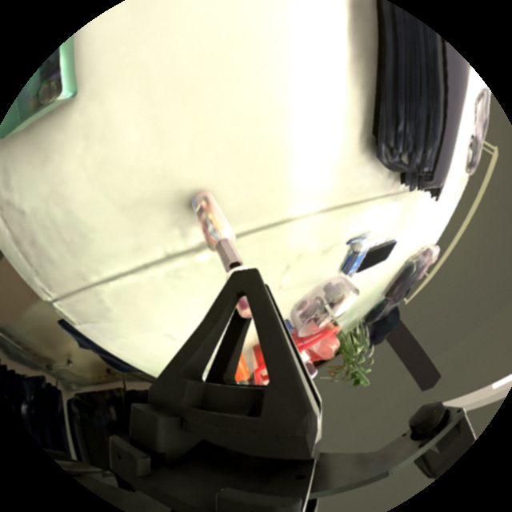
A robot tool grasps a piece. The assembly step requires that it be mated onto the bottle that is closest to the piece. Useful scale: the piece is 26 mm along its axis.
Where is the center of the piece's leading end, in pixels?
(238, 274)
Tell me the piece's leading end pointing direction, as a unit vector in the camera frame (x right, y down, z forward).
[-0.39, -0.66, 0.64]
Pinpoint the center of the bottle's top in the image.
(234, 267)
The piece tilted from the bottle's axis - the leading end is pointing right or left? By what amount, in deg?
right, 2°
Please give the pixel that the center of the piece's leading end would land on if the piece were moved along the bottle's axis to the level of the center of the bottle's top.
(233, 264)
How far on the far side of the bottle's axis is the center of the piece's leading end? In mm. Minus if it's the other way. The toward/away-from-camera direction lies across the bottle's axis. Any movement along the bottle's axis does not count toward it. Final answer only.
-3
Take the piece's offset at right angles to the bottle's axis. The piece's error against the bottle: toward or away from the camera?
Toward
